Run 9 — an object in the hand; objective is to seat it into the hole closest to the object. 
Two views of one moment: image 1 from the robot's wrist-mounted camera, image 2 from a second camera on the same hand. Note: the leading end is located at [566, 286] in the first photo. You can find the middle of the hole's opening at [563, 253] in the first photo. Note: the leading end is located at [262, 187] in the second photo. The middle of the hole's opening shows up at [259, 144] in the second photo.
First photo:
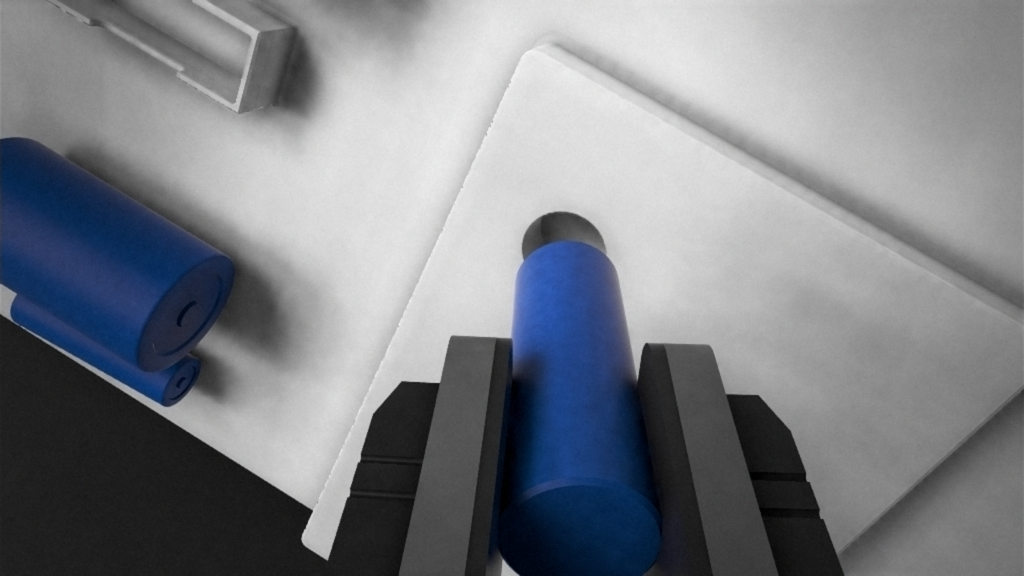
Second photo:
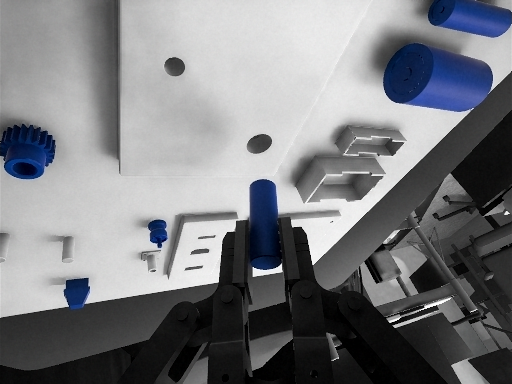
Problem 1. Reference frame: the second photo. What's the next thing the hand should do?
Tilt the object's rear end 14° right and 8° away from the camera, pivoting on its leading end. Shift the object 8.0 mm right and 5.1 mm towards the camera. Then slide it straight in.
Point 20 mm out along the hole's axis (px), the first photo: [536, 295]
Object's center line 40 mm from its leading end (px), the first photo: [576, 472]
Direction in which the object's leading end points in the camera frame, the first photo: [0.04, -0.50, 0.87]
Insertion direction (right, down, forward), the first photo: [0.30, -0.40, 0.87]
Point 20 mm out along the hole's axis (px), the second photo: [269, 167]
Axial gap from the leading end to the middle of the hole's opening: 28.2 mm
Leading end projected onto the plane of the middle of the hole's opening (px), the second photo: [249, 153]
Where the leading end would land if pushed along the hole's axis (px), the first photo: [601, 227]
